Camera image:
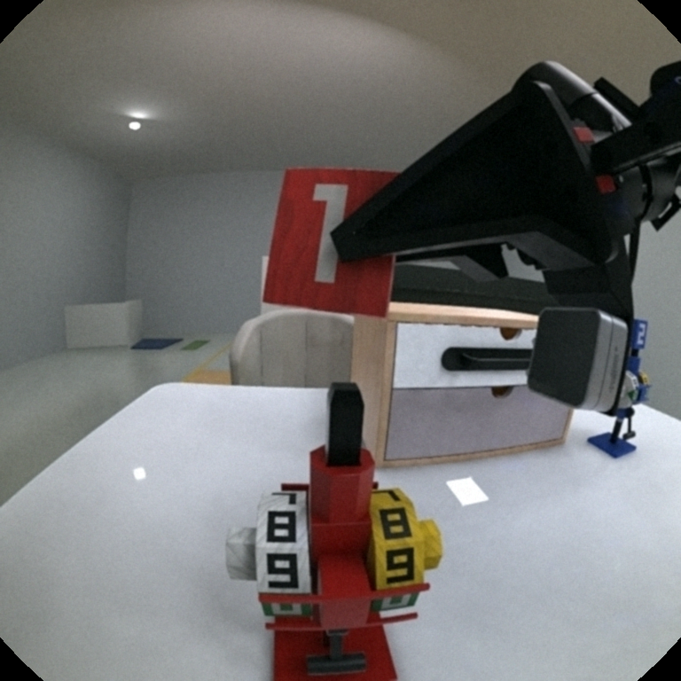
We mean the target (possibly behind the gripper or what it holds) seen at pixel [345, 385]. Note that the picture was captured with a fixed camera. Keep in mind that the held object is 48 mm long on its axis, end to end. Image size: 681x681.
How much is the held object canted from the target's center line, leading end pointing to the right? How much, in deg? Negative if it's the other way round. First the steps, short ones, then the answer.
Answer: Leading end at (327, 311)
30 mm back along its center line: (339, 226)
If it were straight, that would be at (331, 222)
The difference has a component of 8.0 px to the right
At about 2.94 px/mm, that's 8.0 / 2.94 = 2.7 mm
Its top leans asin(2.7 / 30) = 5° that way, so its leading end points to the left
Final answer: -5

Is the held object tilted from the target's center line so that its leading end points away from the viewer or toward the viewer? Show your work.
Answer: If it were straight, the held object would be seen about 86° from end-on
It's seen about 92° from end-on
Its top leans 92 - 86 = 6° away from the viewer, so its leading end points toward the viewer
Final answer: toward

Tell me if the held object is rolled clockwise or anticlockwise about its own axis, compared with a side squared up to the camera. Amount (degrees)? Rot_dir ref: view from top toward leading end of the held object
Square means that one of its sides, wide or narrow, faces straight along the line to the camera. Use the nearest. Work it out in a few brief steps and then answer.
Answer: Across its leading end, its midline runs from (272, 304) to (386, 319)
Square to the camera, that would run from (269, 303) to (385, 319)
So it's rolled about 13° clockwise
Final answer: clockwise, 13°

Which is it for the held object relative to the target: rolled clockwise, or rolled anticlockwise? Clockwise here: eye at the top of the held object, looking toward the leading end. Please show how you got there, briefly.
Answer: Across its leading end, its midline runs from (272, 304) to (386, 319)
Matched to the target, that would run from (269, 303) to (385, 319)
So it's rolled about 13° clockwise
Final answer: clockwise

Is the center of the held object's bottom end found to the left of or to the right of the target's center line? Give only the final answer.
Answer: left
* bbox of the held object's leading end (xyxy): [261, 302, 387, 320]
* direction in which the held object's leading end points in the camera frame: [-0.13, 0.99, 0.05]
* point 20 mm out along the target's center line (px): (348, 329)
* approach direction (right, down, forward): [-0.04, 0.98, 0.17]
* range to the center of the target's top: 10.9 cm
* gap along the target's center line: 25.7 mm
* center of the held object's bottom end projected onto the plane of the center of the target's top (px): (324, 384)
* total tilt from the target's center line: 8°
